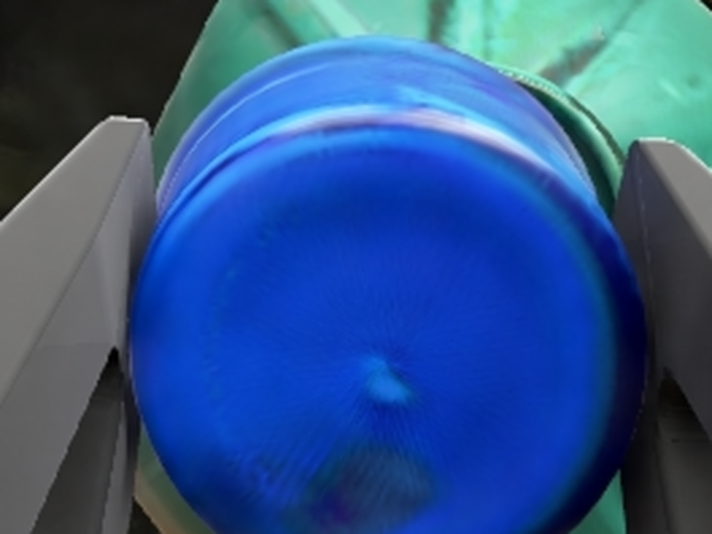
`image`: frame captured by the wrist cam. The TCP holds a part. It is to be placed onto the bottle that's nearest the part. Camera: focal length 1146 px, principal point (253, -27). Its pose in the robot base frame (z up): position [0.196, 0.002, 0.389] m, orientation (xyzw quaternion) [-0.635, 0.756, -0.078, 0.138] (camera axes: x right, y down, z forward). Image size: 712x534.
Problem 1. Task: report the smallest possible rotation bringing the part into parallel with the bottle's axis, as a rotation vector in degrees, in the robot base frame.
[1, 23, 0]
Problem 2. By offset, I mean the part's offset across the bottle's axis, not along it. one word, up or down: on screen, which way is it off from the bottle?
down
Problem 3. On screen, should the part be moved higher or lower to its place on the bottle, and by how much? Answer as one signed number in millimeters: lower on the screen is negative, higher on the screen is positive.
+3.1 mm
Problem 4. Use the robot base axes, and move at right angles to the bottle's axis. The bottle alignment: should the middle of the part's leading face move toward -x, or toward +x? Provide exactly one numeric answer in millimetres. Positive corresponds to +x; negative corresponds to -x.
1.6
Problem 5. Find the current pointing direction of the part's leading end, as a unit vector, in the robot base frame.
[0.39, -0.02, -0.92]
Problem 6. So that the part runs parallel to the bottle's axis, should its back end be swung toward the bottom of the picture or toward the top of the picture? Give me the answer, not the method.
Up
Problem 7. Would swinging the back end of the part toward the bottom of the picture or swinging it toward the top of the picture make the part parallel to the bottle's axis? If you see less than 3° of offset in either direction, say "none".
Up
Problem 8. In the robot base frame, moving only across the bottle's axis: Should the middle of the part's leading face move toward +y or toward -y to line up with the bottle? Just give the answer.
-y
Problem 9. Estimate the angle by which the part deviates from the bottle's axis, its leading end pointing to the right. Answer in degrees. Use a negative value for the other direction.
-2
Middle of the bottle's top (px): (476, 221)
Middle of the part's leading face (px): (373, 252)
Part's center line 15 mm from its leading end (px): (382, 331)
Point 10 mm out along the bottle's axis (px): (485, 210)
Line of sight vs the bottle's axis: 7°
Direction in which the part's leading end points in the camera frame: [0.06, -0.10, 0.99]
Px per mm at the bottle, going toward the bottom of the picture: 11.9
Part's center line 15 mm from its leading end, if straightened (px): (370, 238)
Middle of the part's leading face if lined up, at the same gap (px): (484, 211)
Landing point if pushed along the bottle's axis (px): (374, 259)
